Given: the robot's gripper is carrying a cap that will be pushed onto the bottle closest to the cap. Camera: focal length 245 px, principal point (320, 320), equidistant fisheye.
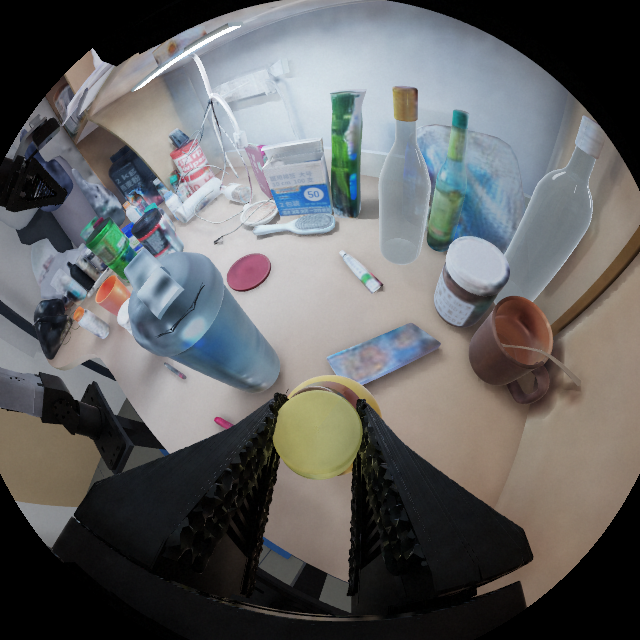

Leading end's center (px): (318, 441)
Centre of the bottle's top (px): (312, 414)
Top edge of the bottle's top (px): (312, 386)
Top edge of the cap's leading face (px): (318, 405)
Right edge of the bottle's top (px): (342, 414)
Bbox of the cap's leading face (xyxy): [278, 405, 358, 479]
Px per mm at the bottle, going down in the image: 2.3
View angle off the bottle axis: 13.1°
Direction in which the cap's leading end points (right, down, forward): [0.03, 0.67, 0.74]

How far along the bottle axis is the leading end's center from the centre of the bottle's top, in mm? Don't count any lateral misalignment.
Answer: Can't tell exactly when looking along the axis: about 0 to 12 mm. A look from the side would settle it.
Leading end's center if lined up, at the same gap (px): (309, 412)
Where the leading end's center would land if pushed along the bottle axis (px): (321, 441)

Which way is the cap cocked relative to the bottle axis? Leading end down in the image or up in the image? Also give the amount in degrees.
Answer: Down, 12.9°

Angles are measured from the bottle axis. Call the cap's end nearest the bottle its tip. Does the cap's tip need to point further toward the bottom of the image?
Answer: No

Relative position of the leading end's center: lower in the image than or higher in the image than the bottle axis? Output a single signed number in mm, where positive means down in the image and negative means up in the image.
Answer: 12

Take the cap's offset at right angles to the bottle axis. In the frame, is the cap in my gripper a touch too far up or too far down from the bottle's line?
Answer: down

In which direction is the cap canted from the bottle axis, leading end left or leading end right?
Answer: Left
